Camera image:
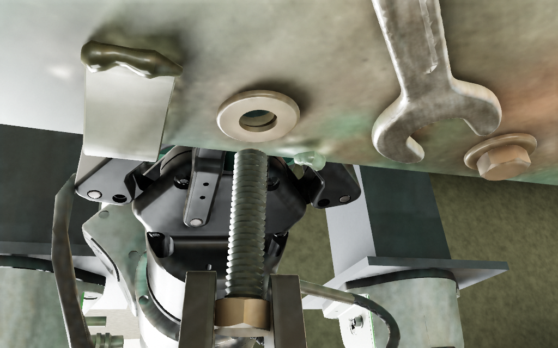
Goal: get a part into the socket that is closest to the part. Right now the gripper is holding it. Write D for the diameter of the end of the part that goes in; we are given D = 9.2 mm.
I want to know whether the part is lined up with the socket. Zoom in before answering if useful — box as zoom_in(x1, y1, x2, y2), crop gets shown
zoom_in(110, 70, 370, 330)
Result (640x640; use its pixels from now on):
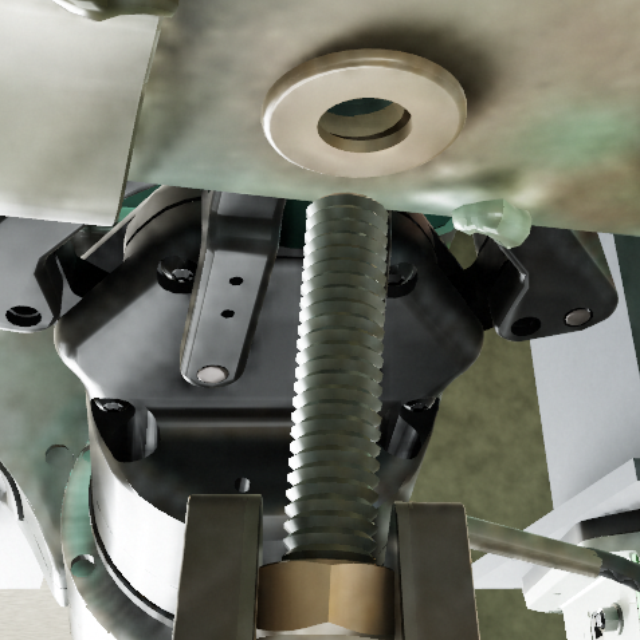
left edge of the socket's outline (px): (316, 128)
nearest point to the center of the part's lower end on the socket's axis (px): (371, 210)

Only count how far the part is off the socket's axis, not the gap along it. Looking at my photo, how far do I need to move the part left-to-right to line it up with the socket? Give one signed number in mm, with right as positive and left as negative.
+2.6 mm

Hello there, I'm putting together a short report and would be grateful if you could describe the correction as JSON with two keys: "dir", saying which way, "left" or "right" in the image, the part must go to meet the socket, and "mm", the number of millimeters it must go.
{"dir": "right", "mm": 2.6}
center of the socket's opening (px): (365, 125)

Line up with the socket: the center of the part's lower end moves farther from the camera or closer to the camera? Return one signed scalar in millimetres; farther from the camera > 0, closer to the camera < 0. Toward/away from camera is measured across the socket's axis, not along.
0.5
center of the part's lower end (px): (347, 209)
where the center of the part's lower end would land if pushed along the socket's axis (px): (342, 124)
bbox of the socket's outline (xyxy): [317, 97, 413, 152]
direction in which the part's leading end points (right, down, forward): [0.02, -0.89, 0.46]
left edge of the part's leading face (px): (306, 208)

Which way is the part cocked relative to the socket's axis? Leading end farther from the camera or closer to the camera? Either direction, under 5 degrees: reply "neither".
neither
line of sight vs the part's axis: 60 degrees
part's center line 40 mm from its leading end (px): (328, 575)

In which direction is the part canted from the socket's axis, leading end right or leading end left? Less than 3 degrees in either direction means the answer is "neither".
right

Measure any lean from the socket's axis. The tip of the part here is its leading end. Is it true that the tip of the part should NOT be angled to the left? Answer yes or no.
no
